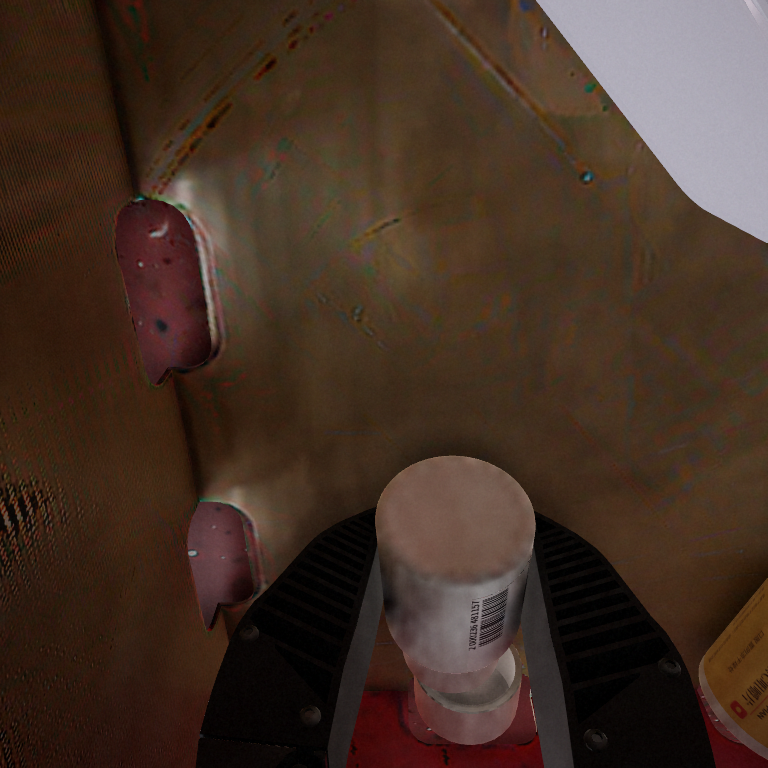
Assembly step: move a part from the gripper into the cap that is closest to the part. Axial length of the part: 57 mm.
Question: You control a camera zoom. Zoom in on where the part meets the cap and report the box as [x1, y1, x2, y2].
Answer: [200, 318, 650, 768]
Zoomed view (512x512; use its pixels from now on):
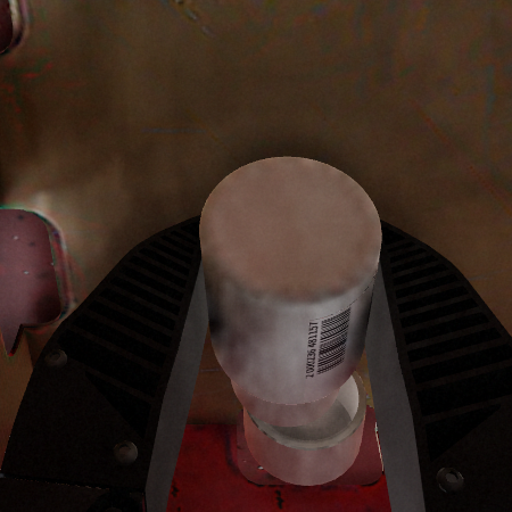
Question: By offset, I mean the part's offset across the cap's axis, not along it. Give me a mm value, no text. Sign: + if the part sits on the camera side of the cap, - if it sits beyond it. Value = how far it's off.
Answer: 3.0
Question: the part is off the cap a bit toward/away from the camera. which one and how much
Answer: toward, 3.0 mm
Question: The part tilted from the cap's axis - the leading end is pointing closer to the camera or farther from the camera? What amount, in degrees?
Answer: Farther, 12°
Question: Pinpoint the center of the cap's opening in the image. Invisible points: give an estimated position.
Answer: (304, 391)
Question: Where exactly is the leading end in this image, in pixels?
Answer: (285, 370)
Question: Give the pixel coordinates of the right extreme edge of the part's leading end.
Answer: (341, 376)
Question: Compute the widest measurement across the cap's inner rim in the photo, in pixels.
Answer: 109 px
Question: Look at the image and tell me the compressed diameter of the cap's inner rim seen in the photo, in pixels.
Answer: 91 px
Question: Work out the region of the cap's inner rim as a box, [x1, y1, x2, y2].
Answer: [250, 348, 358, 441]
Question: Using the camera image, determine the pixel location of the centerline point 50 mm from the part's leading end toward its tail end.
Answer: (289, 243)
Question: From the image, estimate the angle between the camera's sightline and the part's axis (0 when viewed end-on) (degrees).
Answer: 27°
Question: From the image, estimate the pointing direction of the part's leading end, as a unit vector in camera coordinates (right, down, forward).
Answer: [0.05, 0.75, 0.66]
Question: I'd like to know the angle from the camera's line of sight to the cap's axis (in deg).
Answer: 37°
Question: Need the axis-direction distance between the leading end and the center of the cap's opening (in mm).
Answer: 10.8 mm
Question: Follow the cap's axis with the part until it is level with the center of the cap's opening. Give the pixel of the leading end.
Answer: (284, 400)
